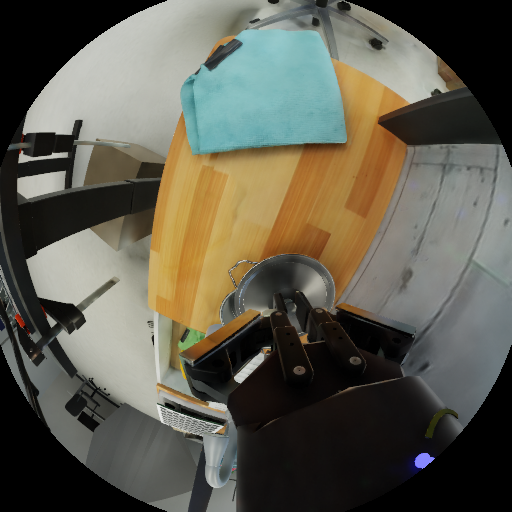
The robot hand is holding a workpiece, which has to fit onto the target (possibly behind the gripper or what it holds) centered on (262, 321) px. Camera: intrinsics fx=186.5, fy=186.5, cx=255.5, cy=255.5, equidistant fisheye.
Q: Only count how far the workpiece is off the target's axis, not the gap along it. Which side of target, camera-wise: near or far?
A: Near.

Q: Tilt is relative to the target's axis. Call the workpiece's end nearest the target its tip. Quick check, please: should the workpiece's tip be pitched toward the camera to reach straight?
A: Yes

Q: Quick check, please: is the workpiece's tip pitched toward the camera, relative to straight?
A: No

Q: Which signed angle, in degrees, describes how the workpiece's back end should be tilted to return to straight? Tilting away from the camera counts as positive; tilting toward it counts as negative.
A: +3°

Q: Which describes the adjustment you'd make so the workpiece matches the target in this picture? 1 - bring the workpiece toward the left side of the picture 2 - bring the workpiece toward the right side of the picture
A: 1

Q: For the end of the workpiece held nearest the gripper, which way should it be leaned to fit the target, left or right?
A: left

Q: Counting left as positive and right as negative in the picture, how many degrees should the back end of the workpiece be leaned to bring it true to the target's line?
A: 8°
